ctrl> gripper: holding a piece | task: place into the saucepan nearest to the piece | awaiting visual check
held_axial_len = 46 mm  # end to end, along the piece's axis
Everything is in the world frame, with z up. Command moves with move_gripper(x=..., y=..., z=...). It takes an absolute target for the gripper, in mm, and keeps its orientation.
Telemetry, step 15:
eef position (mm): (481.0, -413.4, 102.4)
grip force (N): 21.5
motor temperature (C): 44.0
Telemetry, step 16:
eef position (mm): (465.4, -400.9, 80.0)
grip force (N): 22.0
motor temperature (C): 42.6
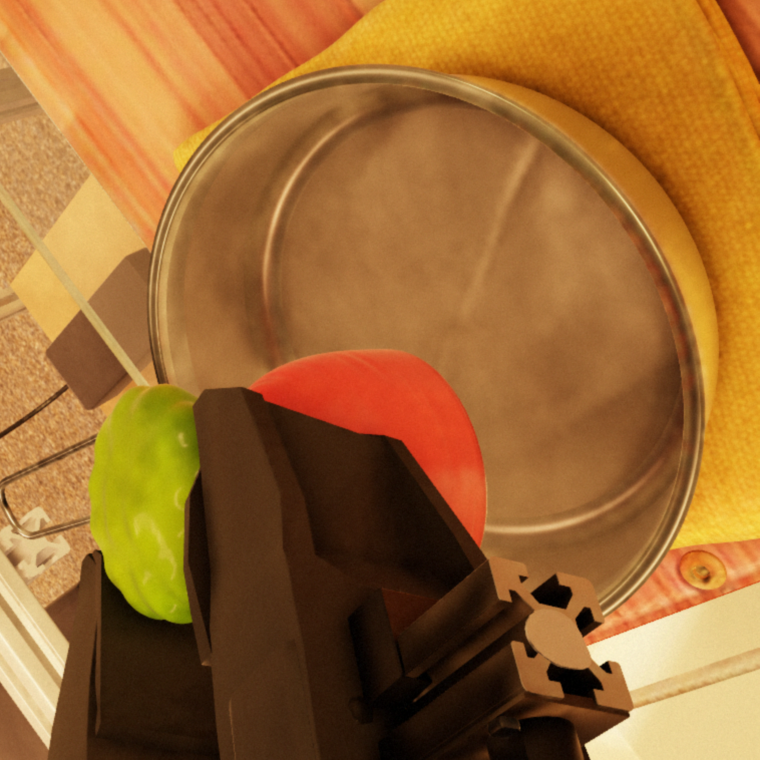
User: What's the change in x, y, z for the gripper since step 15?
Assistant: (-15.6, 12.5, -22.4)
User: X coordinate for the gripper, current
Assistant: 465.4
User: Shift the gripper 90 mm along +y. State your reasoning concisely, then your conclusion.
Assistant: Now at (465.4, -400.9, 80.0)
Move by (0.0, 90.0, 0.0)
x: 465.4 + 0.0 = 465.4
y: -400.9 + 90.0 = -310.9
z: 80.0 + 0.0 = 80.0
Final answer: move_gripper(x=465.4, y=-310.9, z=80.0)
